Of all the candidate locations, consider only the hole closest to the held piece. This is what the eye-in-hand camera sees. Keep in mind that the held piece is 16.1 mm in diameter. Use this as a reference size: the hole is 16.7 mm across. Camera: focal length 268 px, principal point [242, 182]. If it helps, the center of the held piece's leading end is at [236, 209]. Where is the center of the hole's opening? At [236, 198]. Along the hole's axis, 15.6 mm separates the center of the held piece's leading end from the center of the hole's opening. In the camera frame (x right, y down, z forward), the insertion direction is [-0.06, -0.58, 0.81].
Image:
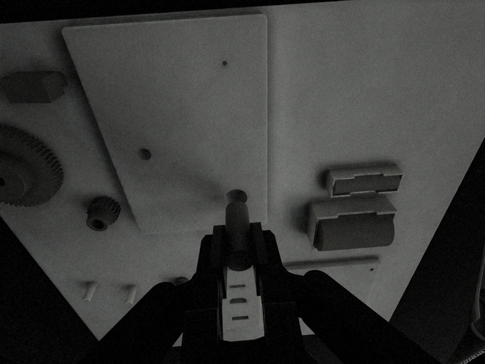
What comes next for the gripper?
Swing the held piece's tail end 6° away from the viewer, pivoting on its leading end. Move the held piece 1.8 mm away from the viewer. Then guide it straight in.
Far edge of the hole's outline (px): [236, 206]
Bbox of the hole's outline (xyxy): [225, 189, 247, 206]
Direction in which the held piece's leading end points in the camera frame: [-0.05, -0.49, 0.87]
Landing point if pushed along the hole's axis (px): [236, 196]
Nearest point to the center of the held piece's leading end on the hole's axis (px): [236, 211]
